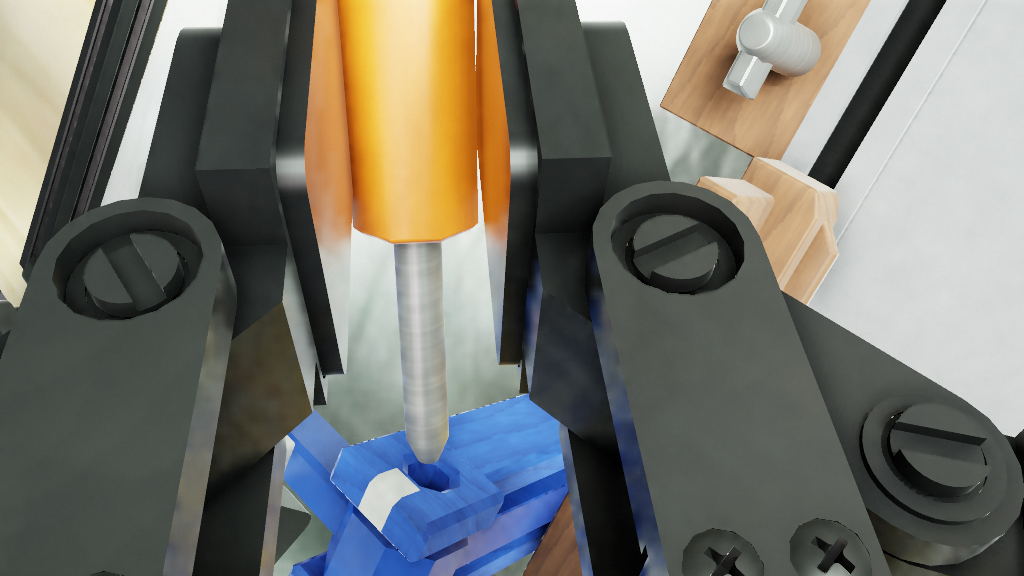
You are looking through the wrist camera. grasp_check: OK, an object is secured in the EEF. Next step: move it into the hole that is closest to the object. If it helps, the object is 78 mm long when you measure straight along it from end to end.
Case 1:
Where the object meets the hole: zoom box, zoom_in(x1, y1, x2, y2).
zoom_in(280, 226, 630, 576)
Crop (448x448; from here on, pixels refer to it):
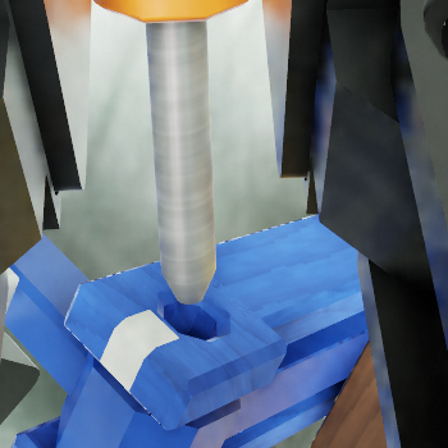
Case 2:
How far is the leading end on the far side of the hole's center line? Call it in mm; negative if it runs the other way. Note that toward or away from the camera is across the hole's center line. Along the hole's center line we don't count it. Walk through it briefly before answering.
Leading end at (190, 298), hole at (193, 313)
Gap along the axis ≈ 3.6 mm
Pushed straight in, it lands at (178, 323)
Its miss has a component of 16.0 px closer to the camera
Scale that way ≈ 5.11 px/mm
Offset = 16.0 / 5.11 = 3.1 mm
Answer: -3.1
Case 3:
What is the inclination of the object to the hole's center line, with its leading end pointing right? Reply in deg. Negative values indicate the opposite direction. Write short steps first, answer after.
Leading end at (190, 298)
30 mm back along its center line: (177, 47)
If it were straight, that would be at (300, 67)
The difference has a component of 118.2 px left
At about 10.02 px/mm, that's 118.2 / 10.02 = 11.8 mm
Its back end leans asin(11.8 / 30) = 23° that way, so its leading end points right
Answer: 23
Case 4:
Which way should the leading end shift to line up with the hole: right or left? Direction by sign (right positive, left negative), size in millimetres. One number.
1.1
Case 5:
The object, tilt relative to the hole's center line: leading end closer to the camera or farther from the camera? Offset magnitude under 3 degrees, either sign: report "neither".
farther
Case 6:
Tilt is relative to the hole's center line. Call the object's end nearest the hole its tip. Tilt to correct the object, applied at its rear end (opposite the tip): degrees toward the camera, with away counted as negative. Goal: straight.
-6°
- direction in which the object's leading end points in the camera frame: [0.00, 0.91, 0.42]
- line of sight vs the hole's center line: 56 degrees
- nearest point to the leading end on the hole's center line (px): (205, 288)
